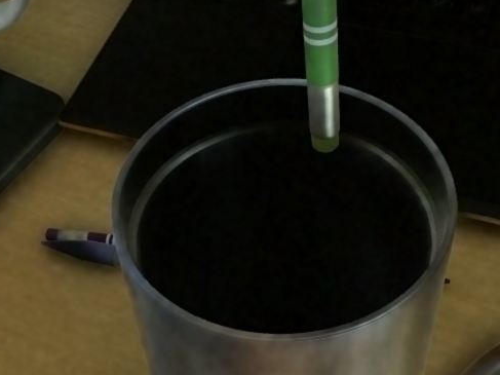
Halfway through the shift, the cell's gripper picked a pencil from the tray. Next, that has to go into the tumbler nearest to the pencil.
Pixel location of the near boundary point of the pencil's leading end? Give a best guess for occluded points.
[325, 154]
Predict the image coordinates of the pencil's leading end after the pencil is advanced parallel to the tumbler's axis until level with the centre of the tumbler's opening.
[325, 164]
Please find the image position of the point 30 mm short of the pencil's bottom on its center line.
[320, 35]
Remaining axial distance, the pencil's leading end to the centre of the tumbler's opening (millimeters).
6.3 mm
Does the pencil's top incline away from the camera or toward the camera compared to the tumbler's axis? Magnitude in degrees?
Away, 7°
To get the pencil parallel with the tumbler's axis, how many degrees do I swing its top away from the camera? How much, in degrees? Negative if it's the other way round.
-7
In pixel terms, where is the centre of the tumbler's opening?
[280, 195]
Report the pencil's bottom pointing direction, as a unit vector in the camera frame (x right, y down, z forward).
[0.14, 0.70, 0.70]
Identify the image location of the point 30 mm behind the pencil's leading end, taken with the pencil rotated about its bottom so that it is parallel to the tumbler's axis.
[328, 45]
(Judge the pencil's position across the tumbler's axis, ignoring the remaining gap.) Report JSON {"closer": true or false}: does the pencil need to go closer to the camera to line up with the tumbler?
{"closer": true}
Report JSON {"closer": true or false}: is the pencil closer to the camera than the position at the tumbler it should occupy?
{"closer": false}
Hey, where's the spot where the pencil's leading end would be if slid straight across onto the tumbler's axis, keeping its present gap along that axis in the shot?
[280, 176]
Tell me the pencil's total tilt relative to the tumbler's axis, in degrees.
7°
